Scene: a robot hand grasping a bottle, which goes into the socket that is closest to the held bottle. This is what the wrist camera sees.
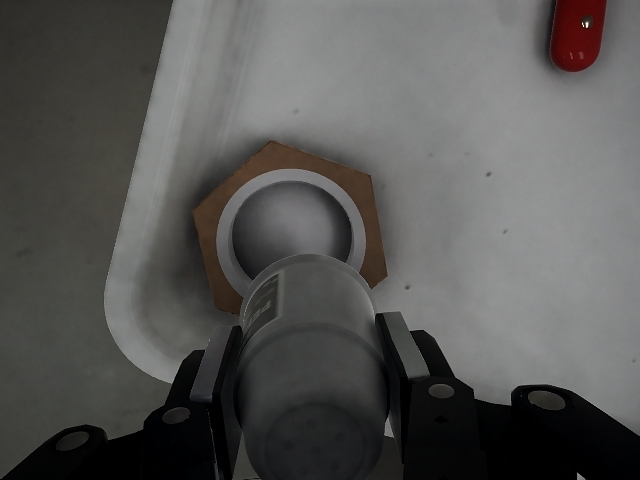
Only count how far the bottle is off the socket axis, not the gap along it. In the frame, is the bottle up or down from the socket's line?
It's down from the line in the frame.

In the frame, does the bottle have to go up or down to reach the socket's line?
It has to go up in the frame.

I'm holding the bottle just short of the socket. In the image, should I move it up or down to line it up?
up

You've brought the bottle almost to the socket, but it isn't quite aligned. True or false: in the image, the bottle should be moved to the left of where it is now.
True
